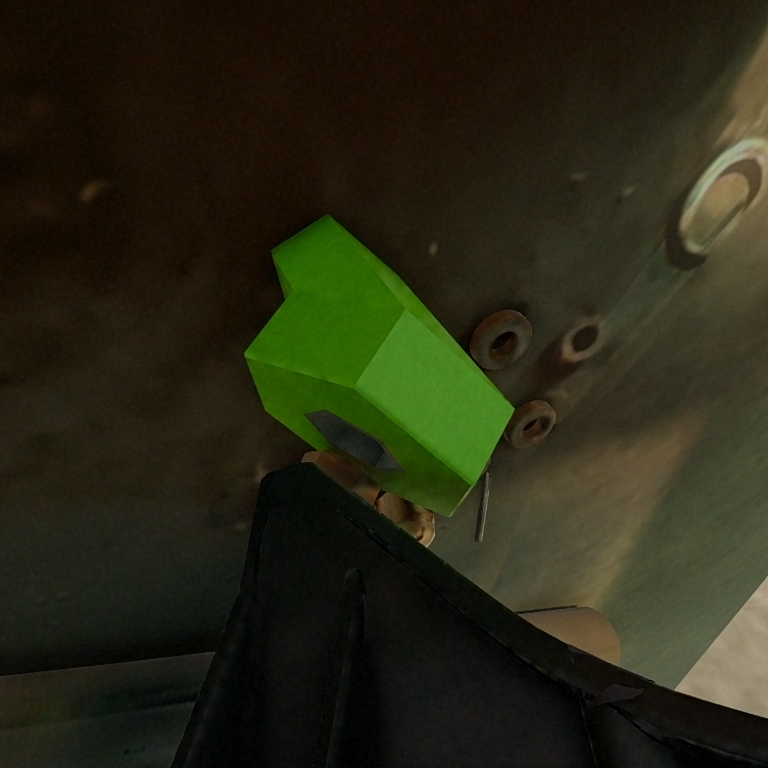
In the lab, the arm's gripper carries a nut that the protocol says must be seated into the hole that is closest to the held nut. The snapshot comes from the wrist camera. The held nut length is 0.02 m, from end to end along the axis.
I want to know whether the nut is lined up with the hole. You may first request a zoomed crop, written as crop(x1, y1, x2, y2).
crop(260, 350, 440, 530)
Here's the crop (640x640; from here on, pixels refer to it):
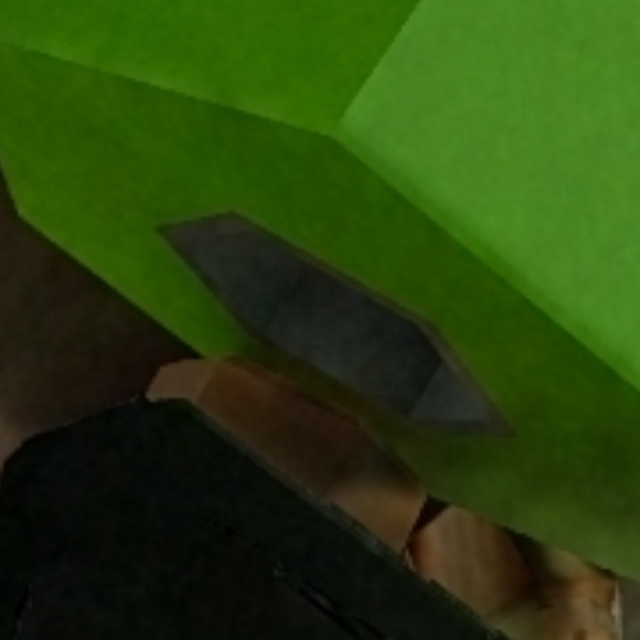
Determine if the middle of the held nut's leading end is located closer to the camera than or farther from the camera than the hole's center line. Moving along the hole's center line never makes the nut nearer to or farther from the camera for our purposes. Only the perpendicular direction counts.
Farther
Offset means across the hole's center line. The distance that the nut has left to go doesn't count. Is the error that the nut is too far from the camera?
Yes
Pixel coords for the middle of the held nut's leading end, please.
(300, 416)
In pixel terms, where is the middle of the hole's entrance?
(333, 330)
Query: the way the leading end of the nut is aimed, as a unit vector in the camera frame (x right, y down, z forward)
[0.43, -0.82, 0.38]
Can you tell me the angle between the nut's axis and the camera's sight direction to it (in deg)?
76 degrees
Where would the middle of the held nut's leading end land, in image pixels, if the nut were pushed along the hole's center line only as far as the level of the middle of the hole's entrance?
(320, 384)
